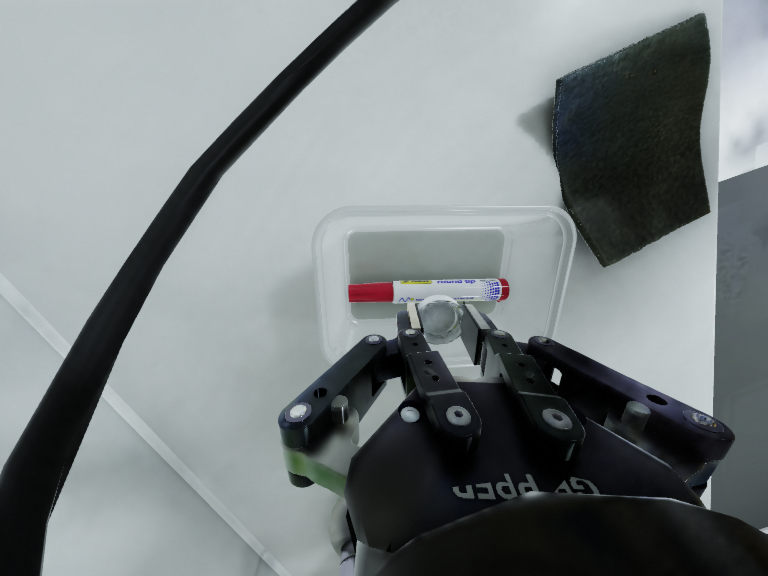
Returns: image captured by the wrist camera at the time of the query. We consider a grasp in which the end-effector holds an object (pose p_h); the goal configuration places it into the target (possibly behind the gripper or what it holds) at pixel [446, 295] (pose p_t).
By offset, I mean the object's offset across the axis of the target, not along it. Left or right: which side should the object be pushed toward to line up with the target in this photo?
right
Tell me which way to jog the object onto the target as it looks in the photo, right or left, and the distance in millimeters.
Right, 6.6 millimeters
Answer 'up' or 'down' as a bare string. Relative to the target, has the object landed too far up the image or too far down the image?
down
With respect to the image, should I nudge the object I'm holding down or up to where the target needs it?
up
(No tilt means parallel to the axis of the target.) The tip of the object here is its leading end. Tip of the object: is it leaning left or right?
Right.
